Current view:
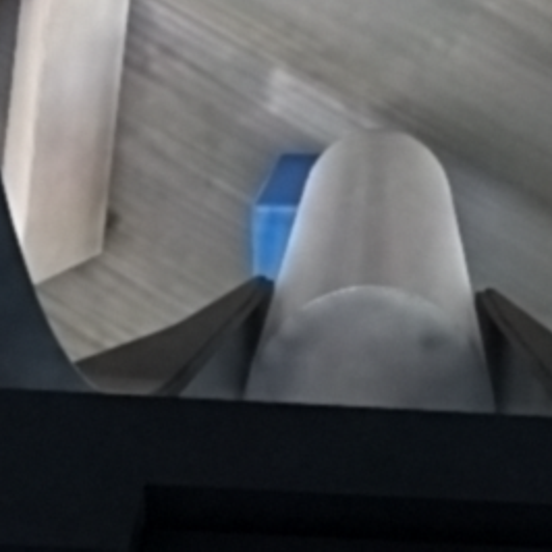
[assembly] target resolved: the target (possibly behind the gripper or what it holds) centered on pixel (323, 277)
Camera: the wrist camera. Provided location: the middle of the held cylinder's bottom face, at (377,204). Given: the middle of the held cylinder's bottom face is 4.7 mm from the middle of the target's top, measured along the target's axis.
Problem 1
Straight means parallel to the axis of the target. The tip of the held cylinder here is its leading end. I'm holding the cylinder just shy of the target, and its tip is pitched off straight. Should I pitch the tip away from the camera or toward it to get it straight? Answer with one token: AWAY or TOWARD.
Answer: TOWARD
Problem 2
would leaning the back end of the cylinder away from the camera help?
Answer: yes
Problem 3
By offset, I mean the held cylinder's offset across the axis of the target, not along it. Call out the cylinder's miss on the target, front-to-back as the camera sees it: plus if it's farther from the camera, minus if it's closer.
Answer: -18.8 mm
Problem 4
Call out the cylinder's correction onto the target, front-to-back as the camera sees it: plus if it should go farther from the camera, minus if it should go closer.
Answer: +18.8 mm
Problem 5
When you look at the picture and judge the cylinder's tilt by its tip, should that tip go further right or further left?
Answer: The tip should go further right.
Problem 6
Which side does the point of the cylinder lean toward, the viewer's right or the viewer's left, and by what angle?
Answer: The viewer's left, 3°
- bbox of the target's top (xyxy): [251, 204, 397, 351]
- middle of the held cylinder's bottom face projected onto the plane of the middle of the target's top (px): (379,195)
